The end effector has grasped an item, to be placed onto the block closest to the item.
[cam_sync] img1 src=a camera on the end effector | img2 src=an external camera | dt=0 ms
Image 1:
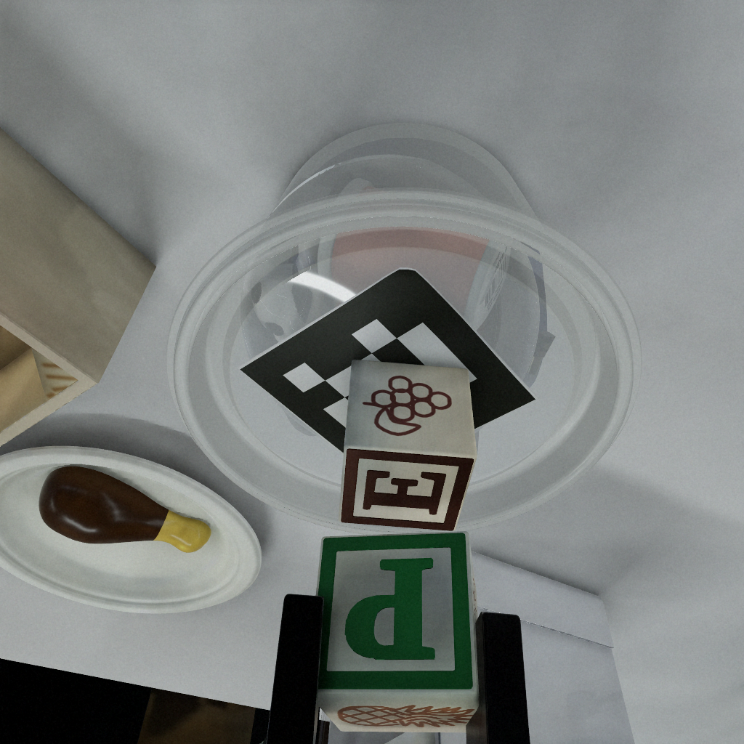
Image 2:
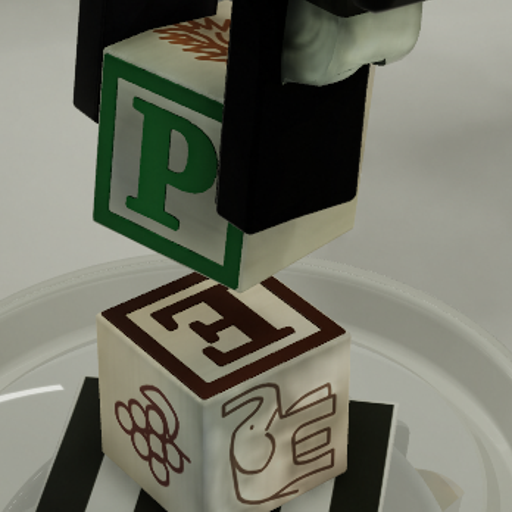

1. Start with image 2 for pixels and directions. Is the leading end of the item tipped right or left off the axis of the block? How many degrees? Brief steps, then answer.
Leading end at [224, 225]
10 mm back along its center line: [230, 168]
If it were straight, that would be at [224, 171]
The difference has a component of 6.2 px right
At about 6.58 px/mm, that's 6.2 / 6.58 = 0.9 mm
Its rear end leans asin(0.9 / 10) = 5° that way, so its leading end points left
Answer: Left, 5°
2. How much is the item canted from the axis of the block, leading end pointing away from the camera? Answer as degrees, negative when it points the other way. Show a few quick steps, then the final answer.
Leading end at [224, 225]
10 mm back along its center line: [230, 168]
If it were straight, that would be at [224, 171]
The difference has a component of 2.5 px farther from the camera
At about 3.49 px/mm, that's 2.5 / 3.49 = 0.7 mm
Its rear end leans asin(0.7 / 10) = 4° that way, so its leading end points closer to the camera
Answer: -4
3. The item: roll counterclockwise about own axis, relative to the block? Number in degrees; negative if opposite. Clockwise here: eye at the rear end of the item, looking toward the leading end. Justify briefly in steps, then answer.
Across its leading end, its midline runs from [152, 191] to [300, 261]
Matched to the block, that would run from [169, 185] to [283, 268]
So it's rolled about 14° counterclockwise
Answer: +14
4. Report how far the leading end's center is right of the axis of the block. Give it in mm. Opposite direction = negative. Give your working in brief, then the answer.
Leading end at [224, 225], block at [223, 321]
Gap along the axis ≈ 18.2 mm
Pushed straight on, it lands at [225, 320]
Its miss has a component of 2.1 px right
Scale that way ≈ 6.28 px/mm
Offset = 2.1 / 6.28 = 0.3 mm
Answer: +0.3
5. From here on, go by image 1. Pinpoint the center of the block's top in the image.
[403, 493]
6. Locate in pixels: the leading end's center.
[403, 563]
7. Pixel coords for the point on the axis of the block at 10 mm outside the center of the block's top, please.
[403, 529]
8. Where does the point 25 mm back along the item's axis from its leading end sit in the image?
[401, 688]
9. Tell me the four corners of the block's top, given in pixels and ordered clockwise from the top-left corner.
[343, 446], [478, 457], [456, 533], [337, 524]
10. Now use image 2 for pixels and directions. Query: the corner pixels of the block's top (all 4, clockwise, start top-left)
[92, 311], [241, 247], [354, 331], [202, 404]
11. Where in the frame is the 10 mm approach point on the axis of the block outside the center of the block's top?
[222, 270]
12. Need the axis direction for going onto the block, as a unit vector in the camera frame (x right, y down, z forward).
[-0.04, 0.85, 0.53]
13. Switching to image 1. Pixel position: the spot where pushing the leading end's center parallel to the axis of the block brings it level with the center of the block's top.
[403, 494]
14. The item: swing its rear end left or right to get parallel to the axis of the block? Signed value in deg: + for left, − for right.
-1
